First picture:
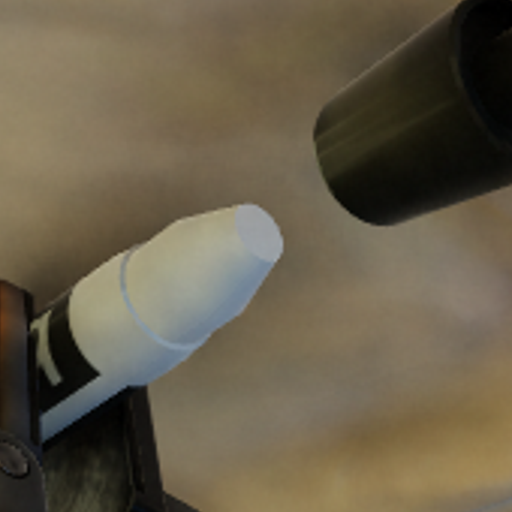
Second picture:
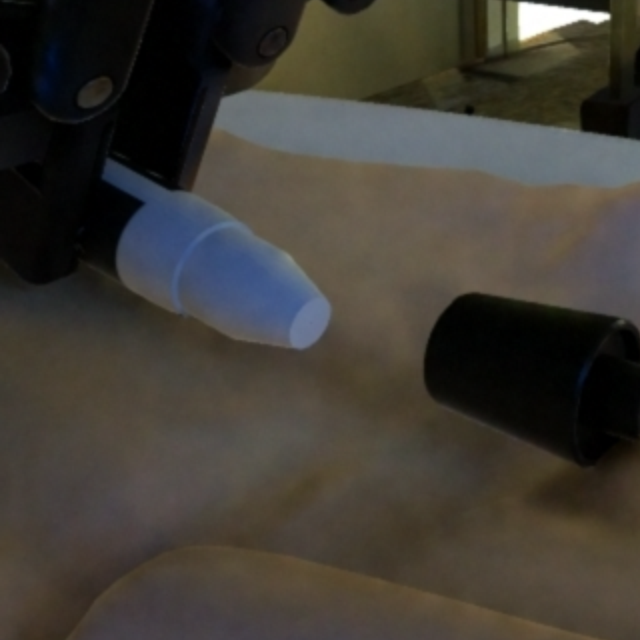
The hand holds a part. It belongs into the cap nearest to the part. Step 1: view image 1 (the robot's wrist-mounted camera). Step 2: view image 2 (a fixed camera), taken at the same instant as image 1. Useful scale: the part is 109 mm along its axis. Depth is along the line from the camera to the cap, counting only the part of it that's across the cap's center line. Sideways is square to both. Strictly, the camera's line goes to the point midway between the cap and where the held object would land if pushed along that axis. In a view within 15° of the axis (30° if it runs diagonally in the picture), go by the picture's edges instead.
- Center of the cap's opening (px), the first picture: (366, 160)
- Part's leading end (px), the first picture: (259, 232)
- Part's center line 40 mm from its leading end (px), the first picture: (69, 363)
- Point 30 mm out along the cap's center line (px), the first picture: (207, 245)
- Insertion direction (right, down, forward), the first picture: [0.62, -0.33, -0.71]
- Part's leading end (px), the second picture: (310, 323)
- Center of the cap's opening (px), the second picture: (458, 349)
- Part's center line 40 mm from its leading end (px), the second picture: (111, 213)
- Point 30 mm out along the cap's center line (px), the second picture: (287, 297)
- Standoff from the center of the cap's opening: 23.2 mm
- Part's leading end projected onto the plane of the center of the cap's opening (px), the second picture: (446, 365)
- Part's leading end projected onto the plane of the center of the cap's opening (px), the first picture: (386, 165)
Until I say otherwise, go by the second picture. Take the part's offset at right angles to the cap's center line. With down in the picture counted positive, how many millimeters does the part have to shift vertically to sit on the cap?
-2.5 mm
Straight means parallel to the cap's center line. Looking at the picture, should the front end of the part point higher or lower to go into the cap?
higher
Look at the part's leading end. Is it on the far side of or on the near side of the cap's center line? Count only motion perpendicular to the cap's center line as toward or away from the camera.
Near side
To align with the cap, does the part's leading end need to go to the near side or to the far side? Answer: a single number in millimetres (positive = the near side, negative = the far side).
-1.7
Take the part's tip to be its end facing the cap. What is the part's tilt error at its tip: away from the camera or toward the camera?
The tip is off by 6° away from the camera.
